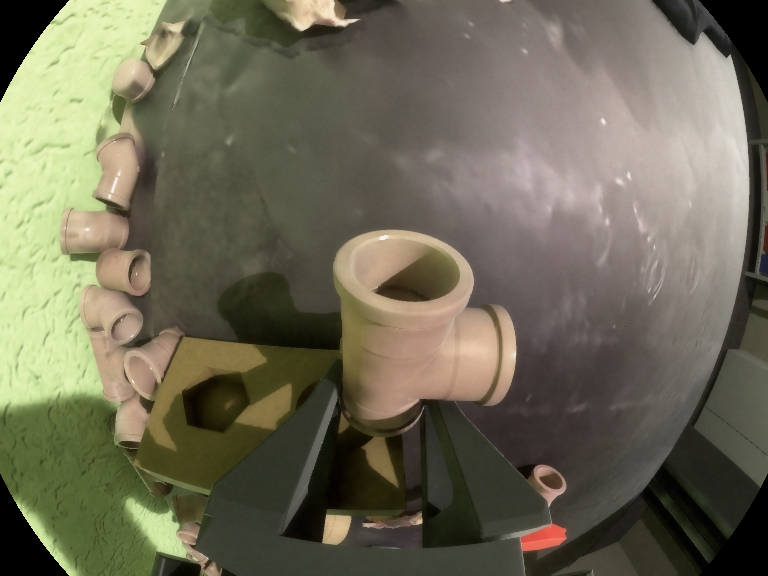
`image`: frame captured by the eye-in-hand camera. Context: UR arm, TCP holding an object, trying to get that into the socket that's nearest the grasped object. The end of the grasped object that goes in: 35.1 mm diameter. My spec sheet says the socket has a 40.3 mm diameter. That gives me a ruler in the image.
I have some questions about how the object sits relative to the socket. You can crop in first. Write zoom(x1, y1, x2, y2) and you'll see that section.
zoom(260, 250, 530, 520)
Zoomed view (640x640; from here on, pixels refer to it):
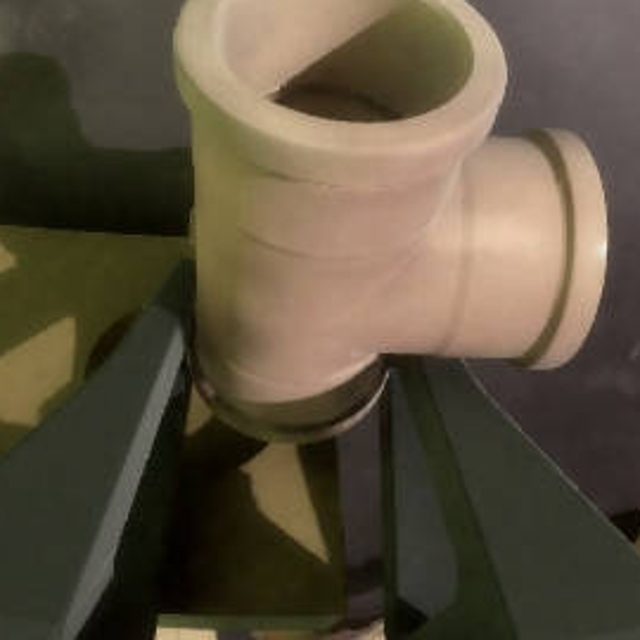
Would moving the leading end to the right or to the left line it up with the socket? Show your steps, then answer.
Leading end at (287, 353), socket at (185, 382)
Gap along the axis ≈ 16.5 mm
Pushed straight in, it lands at (280, 391)
Its miss has a component of 95.5 px to the right
Scale that way ≈ 5.17 px/mm
Offset = 95.5 / 5.17 = 18.5 mm
So: left
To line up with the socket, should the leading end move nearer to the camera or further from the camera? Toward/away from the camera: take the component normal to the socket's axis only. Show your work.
Leading end at (287, 353), socket at (185, 382)
Gap along the axis ≈ 16.5 mm
Pushed straight in, it lands at (280, 391)
Its miss has a component of 4.1 px nearer to the camera
Scale that way ≈ 4.54 px/mm
Offset = 4.1 / 4.54 = 0.9 mm
So: further
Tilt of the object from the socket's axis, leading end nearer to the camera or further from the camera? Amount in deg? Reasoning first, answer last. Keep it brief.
If it were straight, the object would be seen about 28° from end-on
It's seen about 29° from end-on
Its tail end leans 29 - 28 = 1° further from the camera, so its leading end points nearer to the camera
So: nearer, 1°
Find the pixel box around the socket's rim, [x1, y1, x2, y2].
[83, 297, 289, 479]
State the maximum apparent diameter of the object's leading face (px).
200 px
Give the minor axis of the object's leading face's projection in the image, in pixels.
171 px
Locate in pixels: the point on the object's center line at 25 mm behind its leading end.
(302, 273)
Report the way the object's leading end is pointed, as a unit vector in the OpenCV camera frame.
[-0.09, 0.76, 0.64]
